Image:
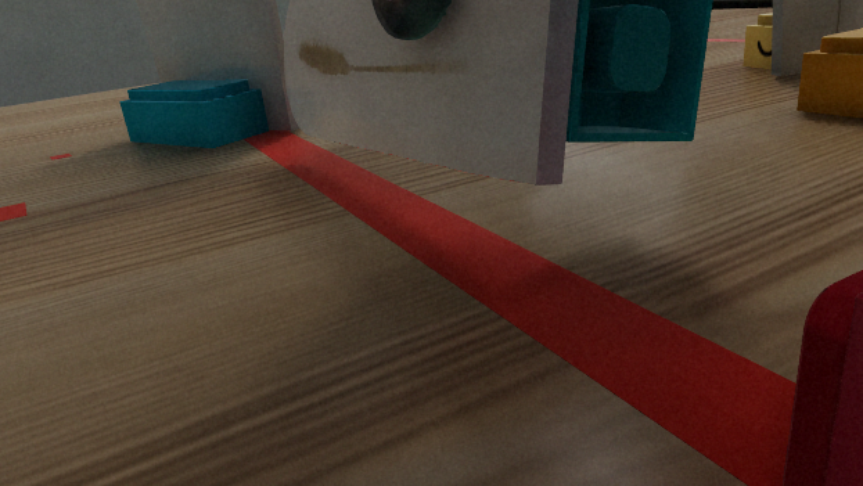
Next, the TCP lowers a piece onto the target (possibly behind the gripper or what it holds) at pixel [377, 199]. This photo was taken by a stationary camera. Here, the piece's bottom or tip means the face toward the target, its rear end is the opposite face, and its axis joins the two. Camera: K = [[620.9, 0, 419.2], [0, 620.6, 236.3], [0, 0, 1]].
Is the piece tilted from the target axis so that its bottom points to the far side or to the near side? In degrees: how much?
7° to the near side
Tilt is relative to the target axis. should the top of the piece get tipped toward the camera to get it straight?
yes
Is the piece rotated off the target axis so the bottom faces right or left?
left
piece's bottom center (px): x=373, y=151
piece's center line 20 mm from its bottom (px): x=375, y=76
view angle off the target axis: 72°
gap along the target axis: 13.4 mm
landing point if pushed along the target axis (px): x=380, y=198
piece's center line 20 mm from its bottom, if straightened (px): x=363, y=77
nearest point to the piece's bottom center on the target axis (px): x=370, y=152
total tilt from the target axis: 12°
